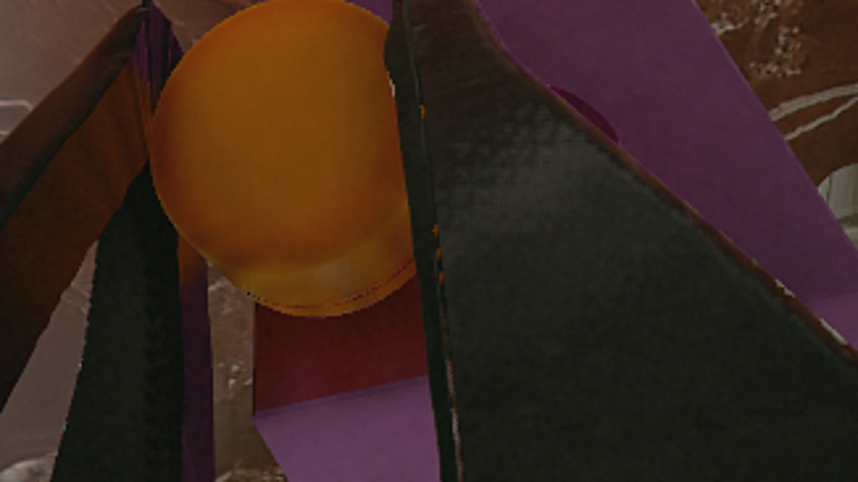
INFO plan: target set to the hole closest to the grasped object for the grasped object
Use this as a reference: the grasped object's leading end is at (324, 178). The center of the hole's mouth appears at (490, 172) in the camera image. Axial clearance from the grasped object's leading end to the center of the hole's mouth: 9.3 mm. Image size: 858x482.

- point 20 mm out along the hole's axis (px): (455, 51)
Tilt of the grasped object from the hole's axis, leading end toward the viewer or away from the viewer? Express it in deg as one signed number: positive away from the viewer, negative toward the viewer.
19.4
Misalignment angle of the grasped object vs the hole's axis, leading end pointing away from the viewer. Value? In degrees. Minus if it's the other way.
19.4
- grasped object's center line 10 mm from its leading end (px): (300, 143)
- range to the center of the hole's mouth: 11.7 cm
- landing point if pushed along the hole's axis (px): (346, 229)
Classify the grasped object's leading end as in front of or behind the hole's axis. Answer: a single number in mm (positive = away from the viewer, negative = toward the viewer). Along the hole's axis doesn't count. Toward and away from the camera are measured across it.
-0.9
